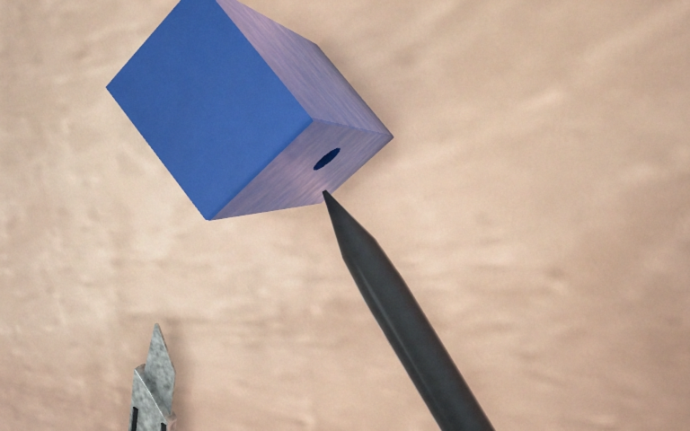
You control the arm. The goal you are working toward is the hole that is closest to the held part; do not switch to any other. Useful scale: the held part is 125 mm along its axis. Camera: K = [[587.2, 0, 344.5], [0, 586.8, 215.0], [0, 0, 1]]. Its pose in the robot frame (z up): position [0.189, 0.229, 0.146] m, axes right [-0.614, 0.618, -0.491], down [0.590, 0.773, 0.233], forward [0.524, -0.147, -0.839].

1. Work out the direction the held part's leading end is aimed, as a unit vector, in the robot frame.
[-0.10, -0.99, -0.08]
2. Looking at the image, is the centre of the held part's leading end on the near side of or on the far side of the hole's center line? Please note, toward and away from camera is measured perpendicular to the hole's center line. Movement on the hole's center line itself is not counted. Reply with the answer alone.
Near side
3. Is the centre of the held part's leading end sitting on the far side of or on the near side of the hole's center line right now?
Near side
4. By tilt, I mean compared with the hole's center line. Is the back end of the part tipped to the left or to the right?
left
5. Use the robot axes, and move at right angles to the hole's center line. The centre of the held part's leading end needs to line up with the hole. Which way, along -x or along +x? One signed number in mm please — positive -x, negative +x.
2.0
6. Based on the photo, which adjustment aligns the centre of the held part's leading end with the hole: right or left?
Right
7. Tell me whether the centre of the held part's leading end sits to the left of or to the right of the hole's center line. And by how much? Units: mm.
Left, 4.7 mm
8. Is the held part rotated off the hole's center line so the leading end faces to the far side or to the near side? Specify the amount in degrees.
Far side, 1.1°
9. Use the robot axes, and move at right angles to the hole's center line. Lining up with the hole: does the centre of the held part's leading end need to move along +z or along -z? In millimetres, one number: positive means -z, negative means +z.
5.7
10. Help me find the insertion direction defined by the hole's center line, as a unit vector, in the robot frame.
[0.00, -1.00, 0.00]
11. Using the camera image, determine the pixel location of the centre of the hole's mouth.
(326, 159)
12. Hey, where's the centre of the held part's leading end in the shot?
(324, 191)
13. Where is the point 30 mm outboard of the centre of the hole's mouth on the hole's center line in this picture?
(415, 268)
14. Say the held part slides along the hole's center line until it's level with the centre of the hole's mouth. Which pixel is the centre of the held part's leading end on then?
(306, 169)
